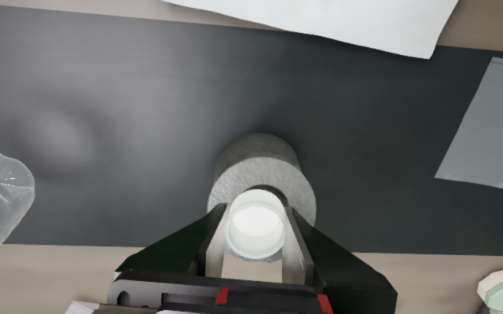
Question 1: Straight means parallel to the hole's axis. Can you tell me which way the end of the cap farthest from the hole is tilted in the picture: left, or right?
Left
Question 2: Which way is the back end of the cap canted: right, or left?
It's canted left.
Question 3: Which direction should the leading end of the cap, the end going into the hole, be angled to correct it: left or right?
left
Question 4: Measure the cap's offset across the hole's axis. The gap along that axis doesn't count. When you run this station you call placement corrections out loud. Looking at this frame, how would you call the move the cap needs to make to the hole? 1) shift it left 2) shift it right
2
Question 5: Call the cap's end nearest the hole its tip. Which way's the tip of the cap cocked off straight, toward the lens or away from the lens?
Toward
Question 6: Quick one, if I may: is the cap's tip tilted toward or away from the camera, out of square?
Toward
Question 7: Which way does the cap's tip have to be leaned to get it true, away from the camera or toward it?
Away
